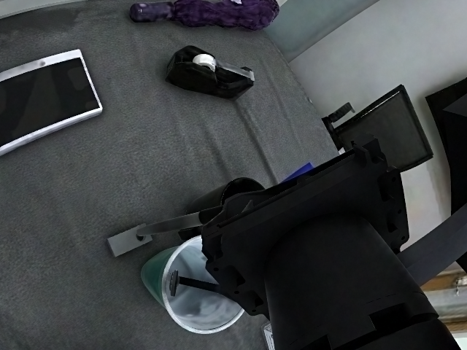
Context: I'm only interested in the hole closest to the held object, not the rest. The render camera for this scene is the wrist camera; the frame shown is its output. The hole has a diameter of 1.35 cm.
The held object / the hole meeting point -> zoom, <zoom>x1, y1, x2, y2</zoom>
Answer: <zoom>90, 200, 190, 300</zoom>
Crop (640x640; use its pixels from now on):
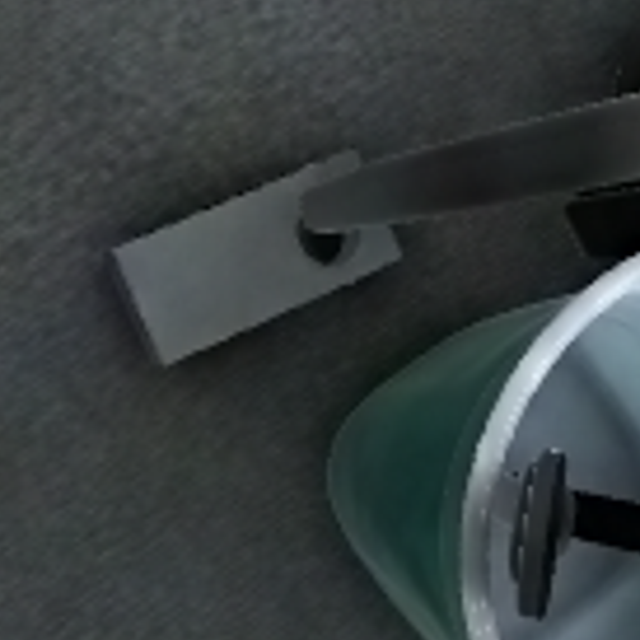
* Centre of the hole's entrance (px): (328, 231)
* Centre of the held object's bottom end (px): (315, 210)
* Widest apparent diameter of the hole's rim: 70 px
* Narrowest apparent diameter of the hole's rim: 63 px
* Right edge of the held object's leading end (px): (335, 214)
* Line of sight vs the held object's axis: 35°
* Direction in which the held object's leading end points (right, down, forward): [-0.81, 0.31, 0.50]
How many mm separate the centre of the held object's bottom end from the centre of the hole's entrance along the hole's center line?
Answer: Can't tell exactly from nearly end-on: about 0 to 22 mm. A look from the side would help.
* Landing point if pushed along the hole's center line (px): (303, 213)
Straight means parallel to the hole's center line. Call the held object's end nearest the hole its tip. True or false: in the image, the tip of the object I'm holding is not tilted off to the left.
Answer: False
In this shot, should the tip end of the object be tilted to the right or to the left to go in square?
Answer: It should be tilted to the right.
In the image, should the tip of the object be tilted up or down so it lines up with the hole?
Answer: up
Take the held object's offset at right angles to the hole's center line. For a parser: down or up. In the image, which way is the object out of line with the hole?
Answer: up
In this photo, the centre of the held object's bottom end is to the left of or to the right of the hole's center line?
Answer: Left
